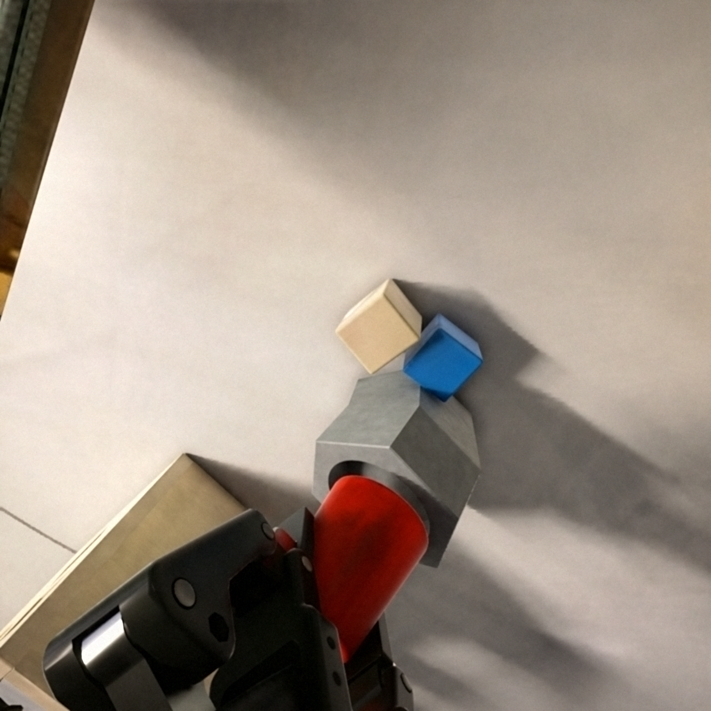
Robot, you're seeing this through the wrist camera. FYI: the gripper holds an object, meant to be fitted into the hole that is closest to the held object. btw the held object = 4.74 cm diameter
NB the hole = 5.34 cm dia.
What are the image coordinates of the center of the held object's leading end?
(380, 515)

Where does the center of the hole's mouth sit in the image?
(376, 505)

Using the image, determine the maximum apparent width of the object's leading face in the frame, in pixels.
112 px

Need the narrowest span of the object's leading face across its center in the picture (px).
54 px

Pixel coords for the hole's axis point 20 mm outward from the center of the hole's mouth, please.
(354, 538)

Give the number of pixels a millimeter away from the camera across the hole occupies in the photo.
1.2

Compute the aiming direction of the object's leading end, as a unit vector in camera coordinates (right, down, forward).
[0.54, -0.51, 0.67]

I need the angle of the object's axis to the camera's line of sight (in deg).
61°

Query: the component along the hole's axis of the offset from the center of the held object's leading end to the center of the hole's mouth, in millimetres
8.4 mm

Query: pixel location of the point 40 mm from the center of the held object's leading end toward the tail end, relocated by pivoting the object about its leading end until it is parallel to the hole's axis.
(330, 594)

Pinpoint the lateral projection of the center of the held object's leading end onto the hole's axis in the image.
(367, 518)

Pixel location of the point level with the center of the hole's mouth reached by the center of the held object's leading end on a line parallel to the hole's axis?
(388, 501)

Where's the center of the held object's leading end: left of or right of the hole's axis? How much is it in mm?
Right, 3.8 mm

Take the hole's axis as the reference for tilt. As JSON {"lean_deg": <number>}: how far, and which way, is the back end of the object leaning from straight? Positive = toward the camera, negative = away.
{"lean_deg": -3}

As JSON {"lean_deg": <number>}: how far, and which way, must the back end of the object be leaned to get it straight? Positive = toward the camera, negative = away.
{"lean_deg": 3}

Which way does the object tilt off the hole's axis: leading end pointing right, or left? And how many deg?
Right, 1°

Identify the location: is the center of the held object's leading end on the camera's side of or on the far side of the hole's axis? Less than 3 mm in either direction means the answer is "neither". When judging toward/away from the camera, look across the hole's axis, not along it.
Camera's side
